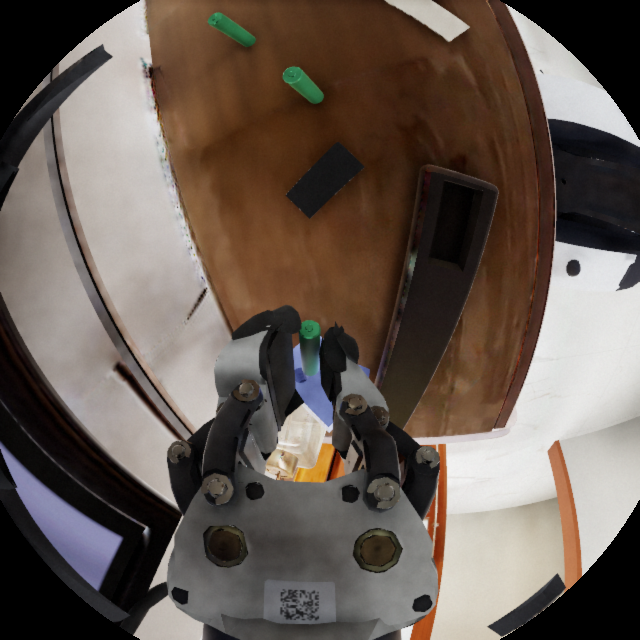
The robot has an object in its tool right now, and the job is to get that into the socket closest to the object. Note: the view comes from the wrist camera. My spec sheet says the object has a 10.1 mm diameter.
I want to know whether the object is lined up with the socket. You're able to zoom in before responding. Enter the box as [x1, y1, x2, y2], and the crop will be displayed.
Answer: [270, 320, 370, 420]
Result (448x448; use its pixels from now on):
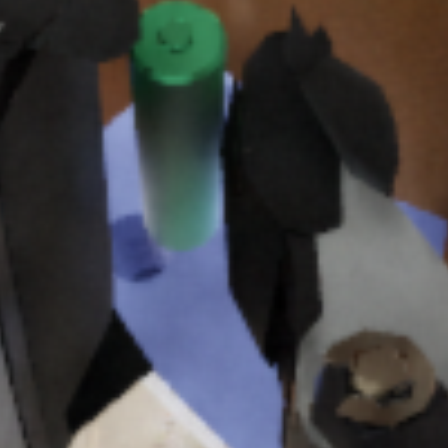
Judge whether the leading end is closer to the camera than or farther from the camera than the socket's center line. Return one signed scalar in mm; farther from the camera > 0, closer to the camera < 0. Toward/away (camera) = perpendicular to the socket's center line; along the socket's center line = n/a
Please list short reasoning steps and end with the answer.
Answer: Leading end at [181, 217], socket at [136, 247]
Gap along the axis ≈ 18.3 mm
Pushed straight in, it lands at [191, 259]
Its miss has a component of 27.5 px closer to the camera
Scale that way ≈ 6.29 px/mm
Offset = 27.5 / 6.29 = 4.4 mm
=> -4.4
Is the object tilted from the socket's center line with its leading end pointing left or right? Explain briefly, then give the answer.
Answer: Leading end at [181, 217]
30 mm back along its center line: [178, 107]
If it were straight, that would be at [159, 124]
The difference has a component of 22.9 px right
At about 9.03 px/mm, that's 22.9 / 9.03 = 2.5 mm
Its rear end leans asin(2.5 / 30) = 5° that way, so its leading end points left
=> Left
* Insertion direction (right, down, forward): [0.05, 0.52, 0.86]
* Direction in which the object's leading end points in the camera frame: [-0.02, 0.58, 0.82]
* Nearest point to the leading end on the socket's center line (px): [120, 204]
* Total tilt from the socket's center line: 6°
